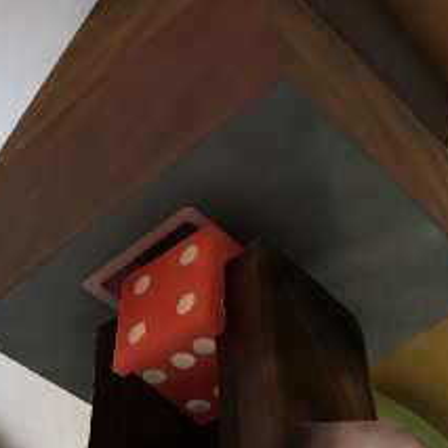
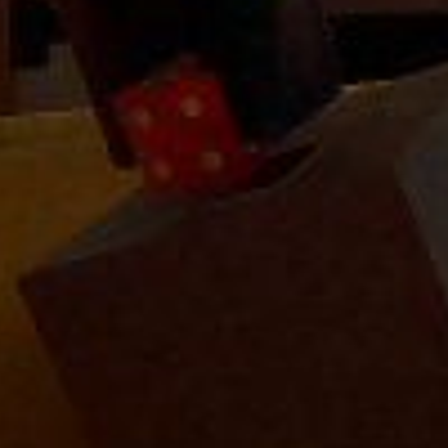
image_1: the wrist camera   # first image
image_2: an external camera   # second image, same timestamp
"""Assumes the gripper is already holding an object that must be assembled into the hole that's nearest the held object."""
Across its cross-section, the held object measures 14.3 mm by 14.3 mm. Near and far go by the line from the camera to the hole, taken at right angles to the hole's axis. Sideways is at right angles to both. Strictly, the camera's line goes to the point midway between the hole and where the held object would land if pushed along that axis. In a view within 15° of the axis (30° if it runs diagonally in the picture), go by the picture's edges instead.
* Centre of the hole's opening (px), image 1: (184, 283)
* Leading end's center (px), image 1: (206, 282)
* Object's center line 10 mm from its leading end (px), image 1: (203, 346)
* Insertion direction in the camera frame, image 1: [-0.05, -0.65, 0.76]
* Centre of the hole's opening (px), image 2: (256, 174)
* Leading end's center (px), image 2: (224, 164)
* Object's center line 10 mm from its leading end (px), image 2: (197, 96)
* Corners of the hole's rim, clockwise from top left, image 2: (179, 213), (235, 166), (326, 138), (279, 183)
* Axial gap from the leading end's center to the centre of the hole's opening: 3 mm
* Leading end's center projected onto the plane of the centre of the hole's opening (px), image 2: (231, 182)
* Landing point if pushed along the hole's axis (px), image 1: (204, 267)
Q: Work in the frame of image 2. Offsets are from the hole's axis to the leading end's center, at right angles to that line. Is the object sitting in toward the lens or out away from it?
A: out
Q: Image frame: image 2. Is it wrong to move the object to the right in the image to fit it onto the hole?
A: No
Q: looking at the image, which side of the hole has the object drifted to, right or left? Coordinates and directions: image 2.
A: left
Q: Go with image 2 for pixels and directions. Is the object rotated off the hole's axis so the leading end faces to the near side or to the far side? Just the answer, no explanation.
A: Far side
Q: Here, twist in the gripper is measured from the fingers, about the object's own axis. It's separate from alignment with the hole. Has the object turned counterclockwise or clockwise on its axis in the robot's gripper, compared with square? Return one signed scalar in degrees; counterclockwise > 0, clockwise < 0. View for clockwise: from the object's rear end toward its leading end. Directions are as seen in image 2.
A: 4
